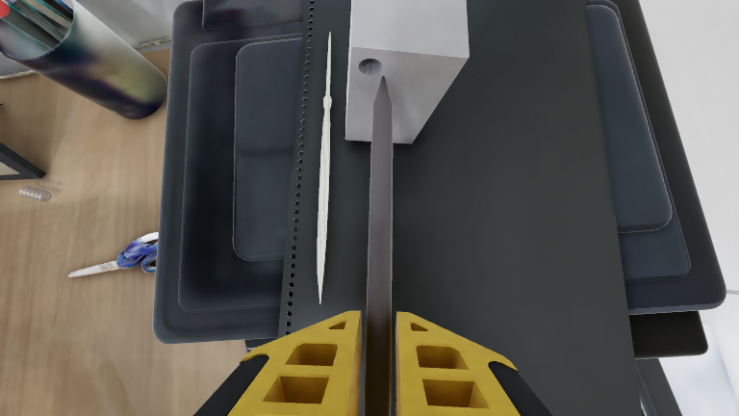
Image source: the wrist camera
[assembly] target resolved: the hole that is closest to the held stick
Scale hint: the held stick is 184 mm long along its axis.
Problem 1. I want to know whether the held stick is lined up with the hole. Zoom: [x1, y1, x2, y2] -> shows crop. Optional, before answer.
[310, 60, 420, 170]
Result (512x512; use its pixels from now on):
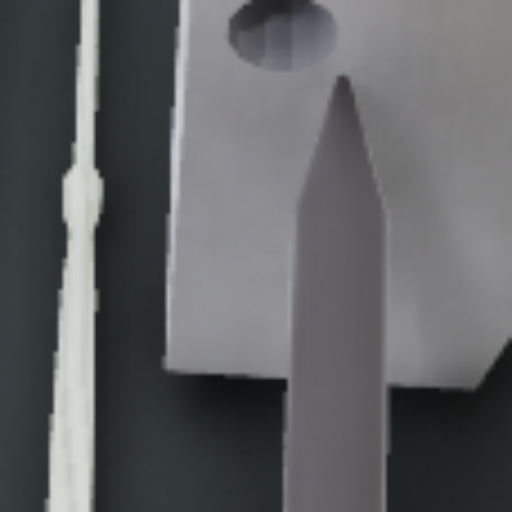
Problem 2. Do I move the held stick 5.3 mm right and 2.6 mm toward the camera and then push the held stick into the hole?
No. That move goes the wrong way. Swing the held stick's tail end 4° away from the camera, pivoting on its leading end. Shift the held stick 5.3 mm left and 2.6 mm toward the camera. Then push it straight in.
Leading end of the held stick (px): (342, 75)
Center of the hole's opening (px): (282, 34)
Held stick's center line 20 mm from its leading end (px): (338, 273)
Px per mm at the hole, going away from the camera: 7.9
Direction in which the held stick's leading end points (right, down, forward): [0.03, -0.97, 0.24]
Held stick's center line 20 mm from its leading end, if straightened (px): (341, 281)
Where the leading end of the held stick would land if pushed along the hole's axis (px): (342, 54)
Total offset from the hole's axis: 5.9 mm
